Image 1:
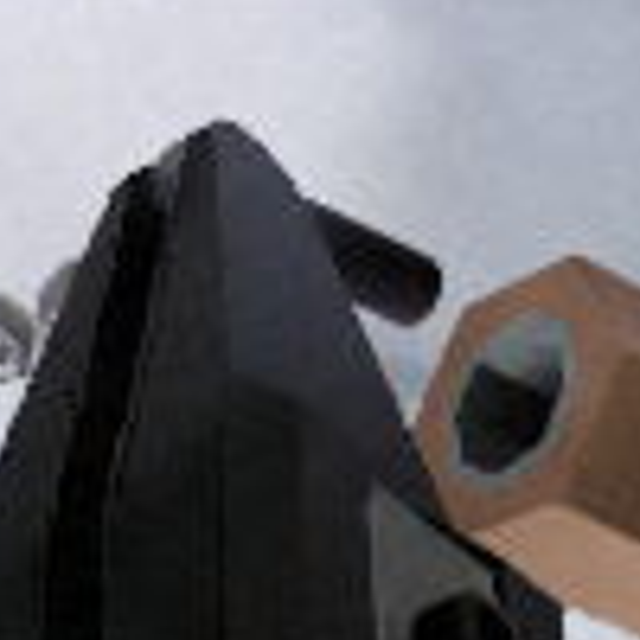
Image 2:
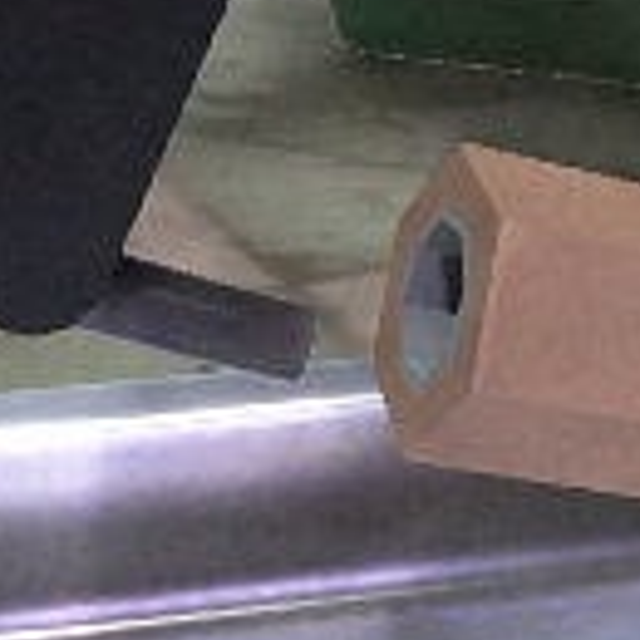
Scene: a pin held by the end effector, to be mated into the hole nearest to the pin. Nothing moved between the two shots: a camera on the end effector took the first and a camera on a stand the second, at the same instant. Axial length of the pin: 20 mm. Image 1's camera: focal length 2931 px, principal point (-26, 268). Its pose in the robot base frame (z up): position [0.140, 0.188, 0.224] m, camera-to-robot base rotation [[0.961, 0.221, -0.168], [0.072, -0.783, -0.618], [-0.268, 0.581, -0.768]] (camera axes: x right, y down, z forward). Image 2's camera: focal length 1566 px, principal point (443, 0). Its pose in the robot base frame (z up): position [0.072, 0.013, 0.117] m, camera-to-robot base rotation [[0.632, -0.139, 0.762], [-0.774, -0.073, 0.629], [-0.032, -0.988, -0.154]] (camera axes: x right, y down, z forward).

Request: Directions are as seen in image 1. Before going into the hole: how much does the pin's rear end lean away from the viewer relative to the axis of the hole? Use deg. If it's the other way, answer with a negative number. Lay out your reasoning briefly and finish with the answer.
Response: If it were straight, the pin would be seen about 57° from end-on
It's seen about 52° from end-on
Its rear end leans 57 - 52 = 5° toward the viewer, so its leading end points away from the viewer
Final answer: -5
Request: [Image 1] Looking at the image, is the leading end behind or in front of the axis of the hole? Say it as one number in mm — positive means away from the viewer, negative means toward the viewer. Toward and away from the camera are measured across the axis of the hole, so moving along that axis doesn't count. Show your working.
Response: Image 1: leading end at (418, 293), hole at (508, 400)
Image 2: leading end at (303, 347), hole at (431, 297)
Let g be the gap along the axis, d the offset away from image 1's camera, and s the offset downward in image 1
s ≈ -3.4 mm
In image 1 it looks 7.7 mm out along the axis: 0.81 g + 0.58 d + 0.01 s = 7.7
In image 2 it looks 4.5 mm across the axis (down is positive): 0.9 d - 0.43 s = 4.5
Solving: g = 7.1 mm, d = 3.4 mm
Final answer: +3.4
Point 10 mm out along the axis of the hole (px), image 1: (383, 339)
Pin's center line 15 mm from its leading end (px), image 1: (233, 205)
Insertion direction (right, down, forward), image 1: [0.82, 0.38, 0.43]
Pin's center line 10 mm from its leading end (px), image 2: (148, 305)
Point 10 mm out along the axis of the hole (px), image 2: (281, 267)
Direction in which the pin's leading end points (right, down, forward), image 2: [0.90, 0.32, 0.31]
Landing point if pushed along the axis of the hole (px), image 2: (408, 366)
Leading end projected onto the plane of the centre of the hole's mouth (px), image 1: (504, 336)
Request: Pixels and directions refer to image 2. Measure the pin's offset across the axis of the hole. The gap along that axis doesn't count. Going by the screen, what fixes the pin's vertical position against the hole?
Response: Bring it higher
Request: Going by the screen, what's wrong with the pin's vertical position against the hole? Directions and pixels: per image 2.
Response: It's low
